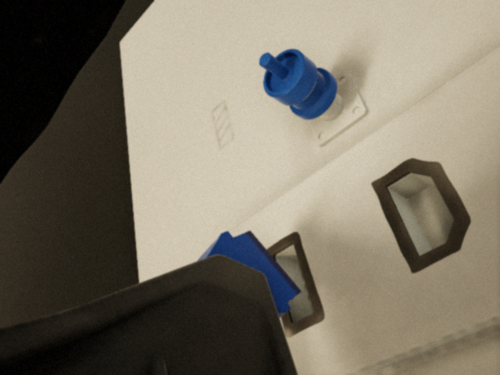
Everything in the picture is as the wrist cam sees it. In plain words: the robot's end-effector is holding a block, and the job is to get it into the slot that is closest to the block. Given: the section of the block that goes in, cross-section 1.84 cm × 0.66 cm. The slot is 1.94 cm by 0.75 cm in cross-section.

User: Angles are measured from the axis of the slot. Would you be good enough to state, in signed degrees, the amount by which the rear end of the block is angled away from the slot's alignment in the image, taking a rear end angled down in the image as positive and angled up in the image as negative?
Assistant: +23°

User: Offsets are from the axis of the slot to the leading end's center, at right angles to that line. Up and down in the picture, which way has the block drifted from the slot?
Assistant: Up

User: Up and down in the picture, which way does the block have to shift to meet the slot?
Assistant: Down

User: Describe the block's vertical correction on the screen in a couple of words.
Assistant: Move it down

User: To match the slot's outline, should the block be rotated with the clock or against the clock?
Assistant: with

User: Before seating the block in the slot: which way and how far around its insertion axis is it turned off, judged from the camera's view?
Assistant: counterclockwise 11°

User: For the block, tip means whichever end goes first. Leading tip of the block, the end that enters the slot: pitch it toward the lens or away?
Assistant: Toward the lens

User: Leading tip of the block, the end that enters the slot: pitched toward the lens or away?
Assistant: Away

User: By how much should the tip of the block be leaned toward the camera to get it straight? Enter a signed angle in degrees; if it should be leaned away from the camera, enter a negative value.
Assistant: 16°

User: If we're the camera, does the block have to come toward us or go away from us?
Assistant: away from us
